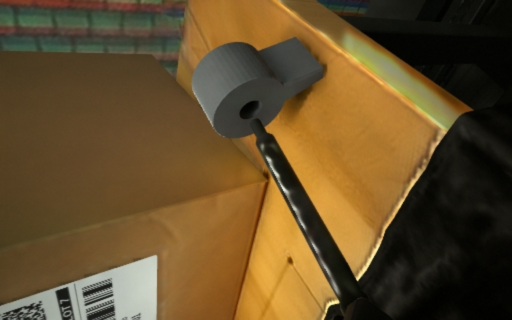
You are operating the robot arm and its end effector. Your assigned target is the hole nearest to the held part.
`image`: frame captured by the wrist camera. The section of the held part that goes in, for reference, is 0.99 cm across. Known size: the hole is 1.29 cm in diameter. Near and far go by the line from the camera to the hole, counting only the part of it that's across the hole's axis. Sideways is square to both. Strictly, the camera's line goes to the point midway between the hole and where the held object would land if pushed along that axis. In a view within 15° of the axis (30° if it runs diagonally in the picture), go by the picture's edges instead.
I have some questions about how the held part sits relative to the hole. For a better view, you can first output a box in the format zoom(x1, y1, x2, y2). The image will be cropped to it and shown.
zoom(220, 90, 320, 190)
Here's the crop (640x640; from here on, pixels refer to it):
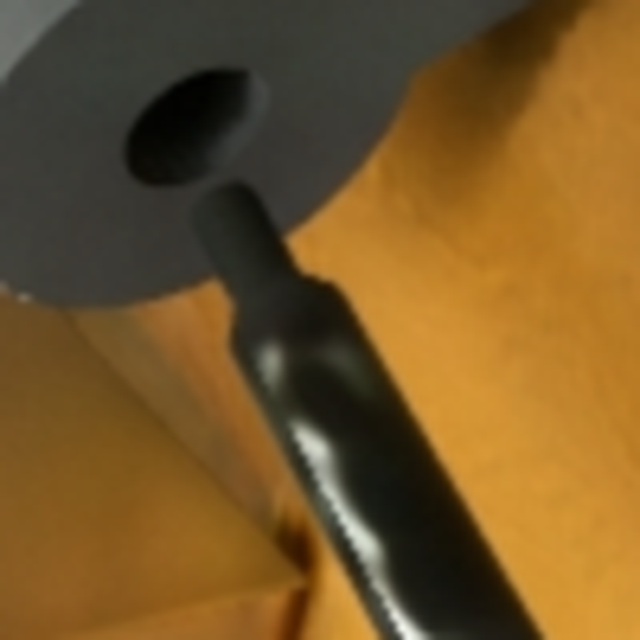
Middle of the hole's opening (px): (196, 128)
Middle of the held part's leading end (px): (223, 210)
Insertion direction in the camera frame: [-0.45, -0.74, 0.49]
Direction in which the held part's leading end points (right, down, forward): [-0.37, -0.74, 0.56]
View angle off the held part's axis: 50 deg
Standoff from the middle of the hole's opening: 0.82 cm
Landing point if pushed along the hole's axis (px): (178, 140)
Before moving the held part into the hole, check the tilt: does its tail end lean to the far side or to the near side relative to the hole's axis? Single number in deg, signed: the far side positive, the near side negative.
-5
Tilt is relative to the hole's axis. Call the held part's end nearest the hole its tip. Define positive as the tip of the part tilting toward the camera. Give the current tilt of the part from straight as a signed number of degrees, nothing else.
-5
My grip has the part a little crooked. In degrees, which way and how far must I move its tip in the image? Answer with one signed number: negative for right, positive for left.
3°
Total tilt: 6 deg
